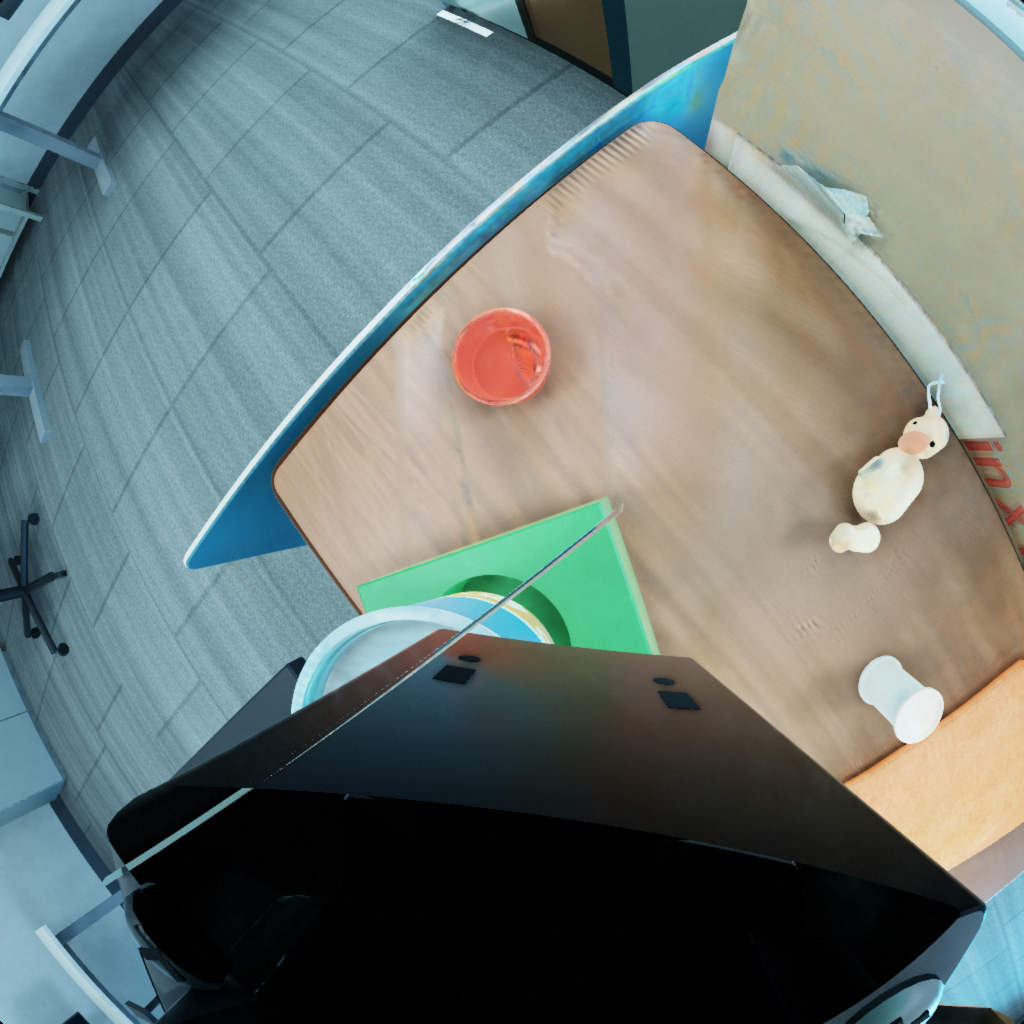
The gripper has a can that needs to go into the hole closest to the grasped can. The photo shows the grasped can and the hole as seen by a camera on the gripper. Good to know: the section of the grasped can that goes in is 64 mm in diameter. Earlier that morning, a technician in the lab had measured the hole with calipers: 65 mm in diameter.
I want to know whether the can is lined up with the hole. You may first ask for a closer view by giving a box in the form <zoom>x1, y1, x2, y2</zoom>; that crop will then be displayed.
<zoom>300, 530, 580, 810</zoom>
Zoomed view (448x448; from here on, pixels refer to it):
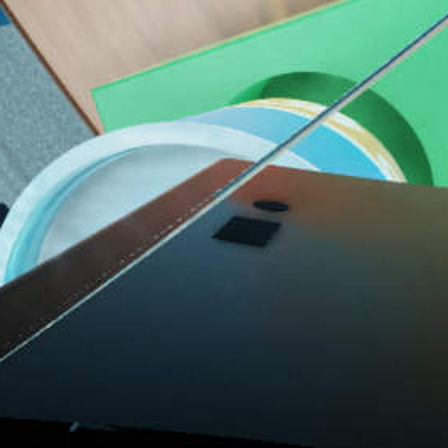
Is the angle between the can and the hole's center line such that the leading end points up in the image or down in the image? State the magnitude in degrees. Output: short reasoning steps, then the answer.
Leading end at (281, 232)
10 mm back along its center line: (273, 242)
If it were straight, that would be at (267, 249)
The difference has a component of 7.1 px up in the image
At about 4.02 px/mm, that's 7.1 / 4.02 = 1.8 mm
Its tail end leans asin(1.8 / 10) = 10° that way, so its leading end points down in the image
=> 10 degrees down
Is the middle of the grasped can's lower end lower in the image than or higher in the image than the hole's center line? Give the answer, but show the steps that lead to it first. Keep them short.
Leading end at (281, 232), hole at (312, 190)
Gap along the axis ≈ 27.9 mm
Pushed straight in, it lands at (313, 193)
Its miss has a component of 3.5 px down in the image
Scale that way ≈ 3.48 px/mm
Offset = 3.5 / 3.48 = 1.0 mm
=> lower
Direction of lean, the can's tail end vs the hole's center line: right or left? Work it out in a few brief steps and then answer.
Leading end at (281, 232)
10 mm back along its center line: (273, 242)
If it were straight, that would be at (267, 249)
The difference has a component of 5.7 px right
At about 4.28 px/mm, that's 5.7 / 4.28 = 1.3 mm
Its tail end leans asin(1.3 / 10) = 7° that way, so its leading end points left
=> right
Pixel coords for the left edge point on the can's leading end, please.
(151, 220)
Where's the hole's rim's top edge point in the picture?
(312, 71)
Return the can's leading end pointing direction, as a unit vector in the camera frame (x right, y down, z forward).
[0.10, 0.10, 0.99]
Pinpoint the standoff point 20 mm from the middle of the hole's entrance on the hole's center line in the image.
(290, 217)
